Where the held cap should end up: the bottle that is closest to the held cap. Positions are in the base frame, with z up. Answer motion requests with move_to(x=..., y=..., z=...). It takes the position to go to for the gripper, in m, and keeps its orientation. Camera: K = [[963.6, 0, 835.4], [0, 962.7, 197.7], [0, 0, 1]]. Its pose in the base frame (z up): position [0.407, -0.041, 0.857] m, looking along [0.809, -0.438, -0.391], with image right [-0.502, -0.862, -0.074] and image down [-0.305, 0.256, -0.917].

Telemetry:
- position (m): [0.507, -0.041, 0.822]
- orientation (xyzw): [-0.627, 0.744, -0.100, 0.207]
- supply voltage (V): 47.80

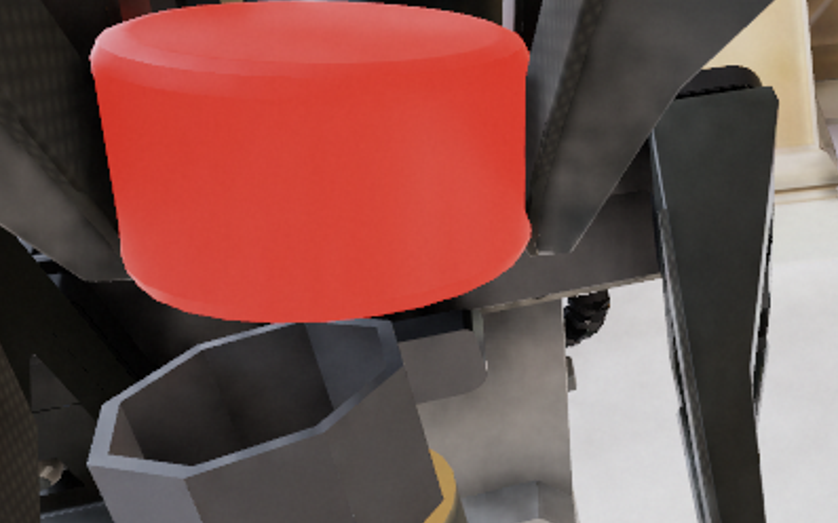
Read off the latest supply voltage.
47.80 V
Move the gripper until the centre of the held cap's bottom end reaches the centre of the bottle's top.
move_to(x=0.510, y=-0.031, z=0.810)
